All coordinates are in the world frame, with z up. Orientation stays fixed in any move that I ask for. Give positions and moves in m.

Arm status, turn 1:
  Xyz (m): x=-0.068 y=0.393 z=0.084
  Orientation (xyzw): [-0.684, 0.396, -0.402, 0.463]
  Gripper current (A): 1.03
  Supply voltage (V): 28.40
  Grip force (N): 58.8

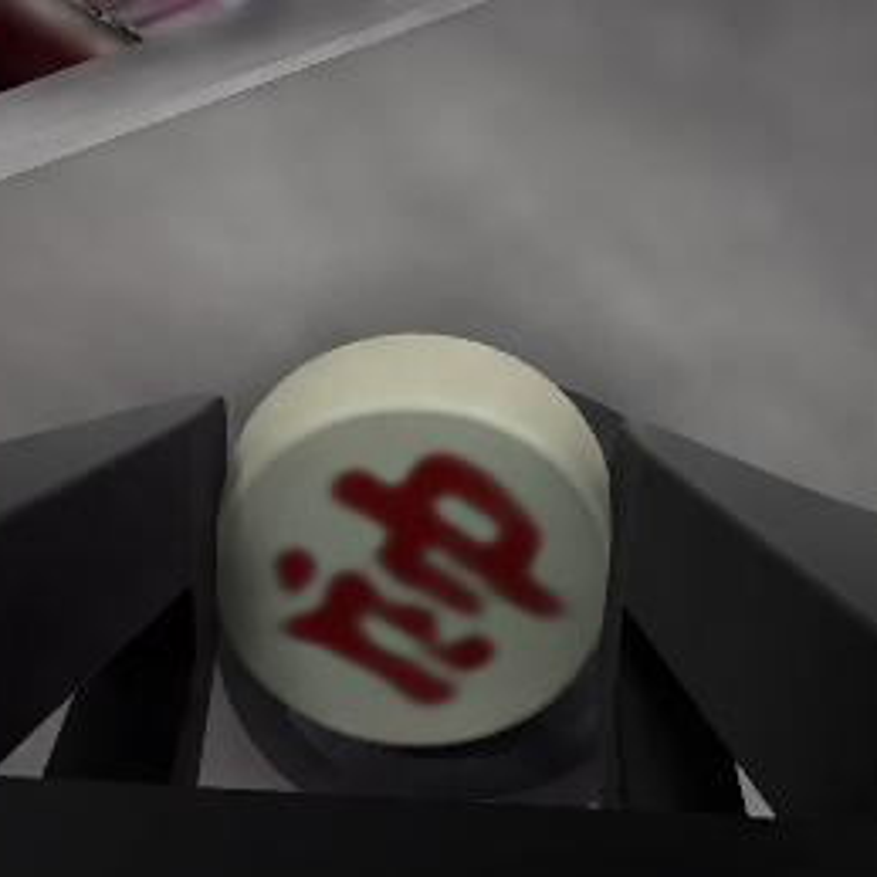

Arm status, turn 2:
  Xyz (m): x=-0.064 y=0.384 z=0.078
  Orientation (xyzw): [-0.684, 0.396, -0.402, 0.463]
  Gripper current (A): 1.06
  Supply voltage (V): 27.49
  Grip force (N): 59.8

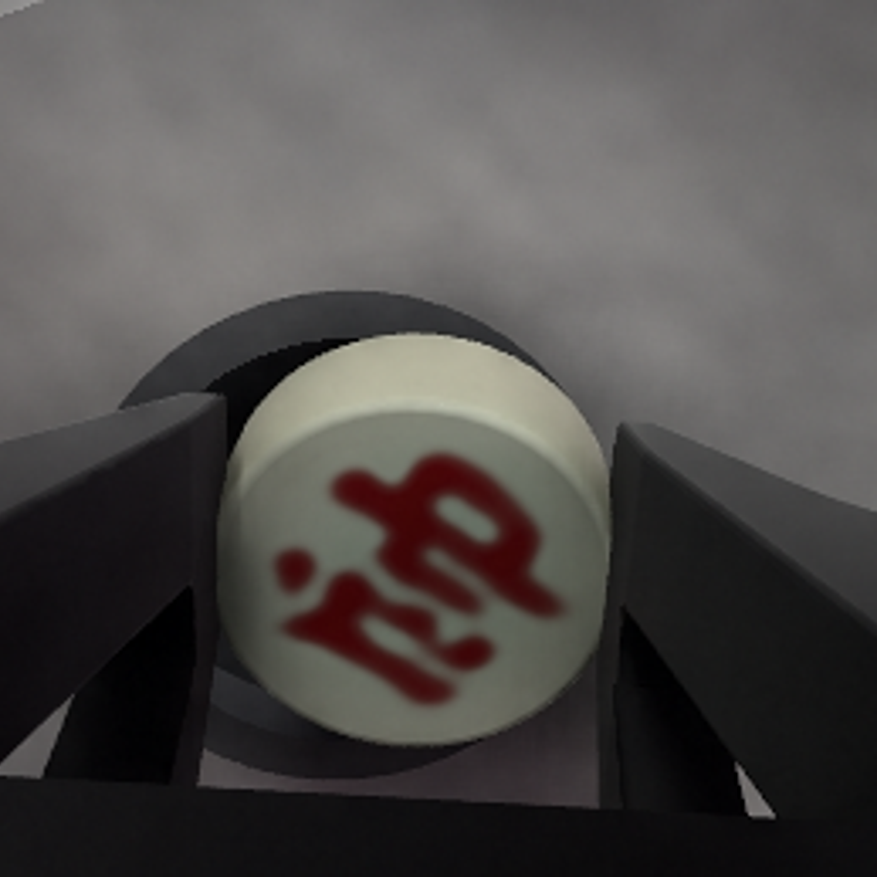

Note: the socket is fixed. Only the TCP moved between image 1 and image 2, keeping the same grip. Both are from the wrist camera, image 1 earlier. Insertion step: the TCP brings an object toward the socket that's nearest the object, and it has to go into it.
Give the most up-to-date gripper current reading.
1.06 A
